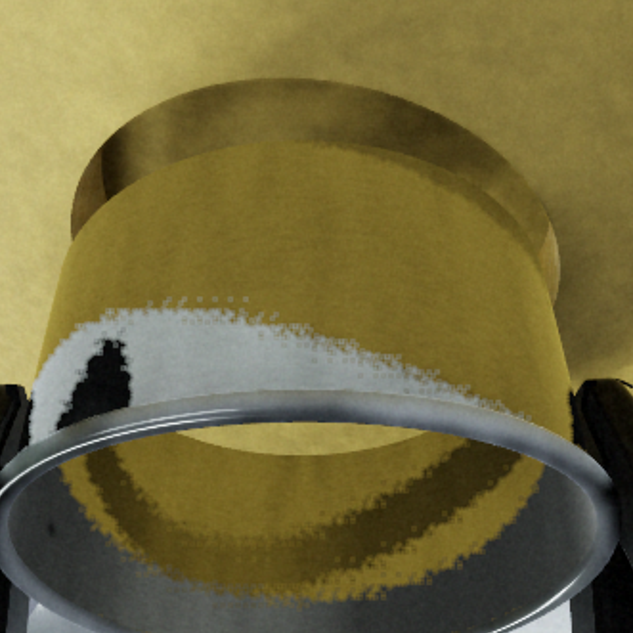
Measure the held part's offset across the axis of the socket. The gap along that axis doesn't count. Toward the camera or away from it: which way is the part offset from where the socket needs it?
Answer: Away
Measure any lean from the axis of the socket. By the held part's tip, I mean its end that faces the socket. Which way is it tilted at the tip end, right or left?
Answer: left
